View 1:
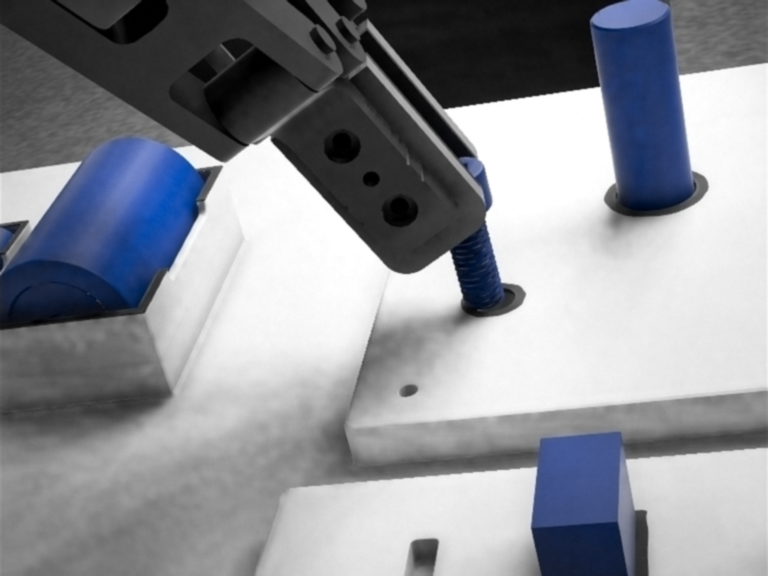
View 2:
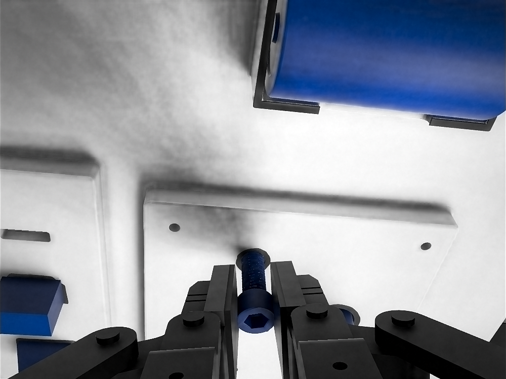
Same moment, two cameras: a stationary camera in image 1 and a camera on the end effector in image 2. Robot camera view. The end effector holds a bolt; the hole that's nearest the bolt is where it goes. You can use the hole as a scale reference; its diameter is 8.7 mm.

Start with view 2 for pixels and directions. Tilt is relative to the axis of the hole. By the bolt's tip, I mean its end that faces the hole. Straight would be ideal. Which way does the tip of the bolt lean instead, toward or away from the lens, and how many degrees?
Away from the lens, 2°

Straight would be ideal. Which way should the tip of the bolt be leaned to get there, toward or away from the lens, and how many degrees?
Toward the lens, 2°

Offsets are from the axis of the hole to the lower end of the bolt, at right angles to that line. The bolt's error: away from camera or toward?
Toward the camera.
